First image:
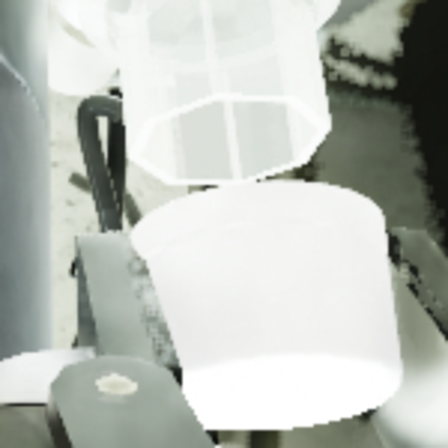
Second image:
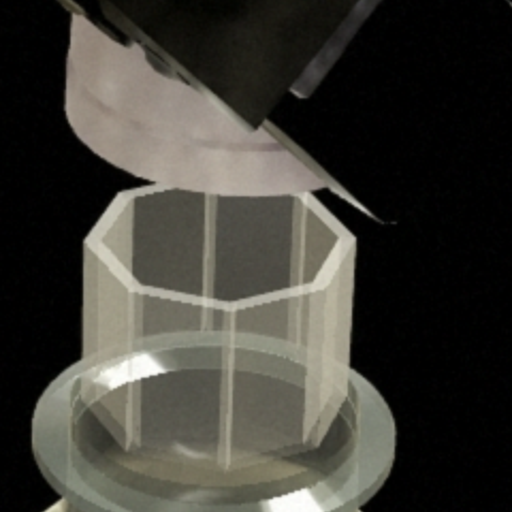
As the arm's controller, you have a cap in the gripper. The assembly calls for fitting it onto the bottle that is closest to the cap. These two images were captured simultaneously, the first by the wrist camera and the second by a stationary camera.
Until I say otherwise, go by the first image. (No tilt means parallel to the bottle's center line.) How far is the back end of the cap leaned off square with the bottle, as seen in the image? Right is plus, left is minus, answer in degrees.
-2°
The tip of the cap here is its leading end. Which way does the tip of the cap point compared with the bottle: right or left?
Right
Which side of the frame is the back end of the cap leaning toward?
Left
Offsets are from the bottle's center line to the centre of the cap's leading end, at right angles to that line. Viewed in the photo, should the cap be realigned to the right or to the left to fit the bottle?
Left
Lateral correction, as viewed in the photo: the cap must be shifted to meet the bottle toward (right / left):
Left
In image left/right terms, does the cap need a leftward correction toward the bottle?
Yes
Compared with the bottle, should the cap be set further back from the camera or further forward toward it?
Further forward
